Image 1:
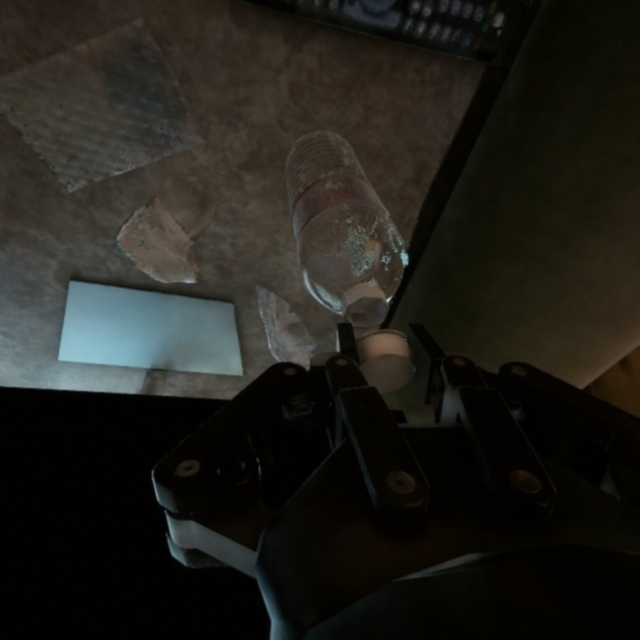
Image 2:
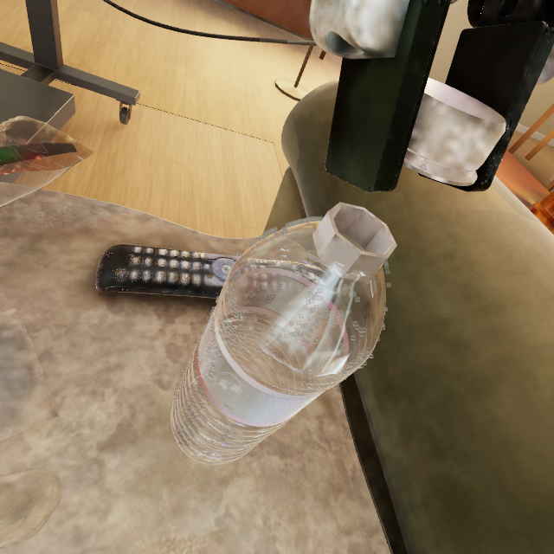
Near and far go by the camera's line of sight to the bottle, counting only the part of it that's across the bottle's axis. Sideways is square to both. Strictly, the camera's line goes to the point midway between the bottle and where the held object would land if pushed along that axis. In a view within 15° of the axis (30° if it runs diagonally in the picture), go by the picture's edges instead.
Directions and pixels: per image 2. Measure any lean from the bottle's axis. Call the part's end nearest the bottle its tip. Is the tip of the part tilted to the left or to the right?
The tip is tilted to the right.
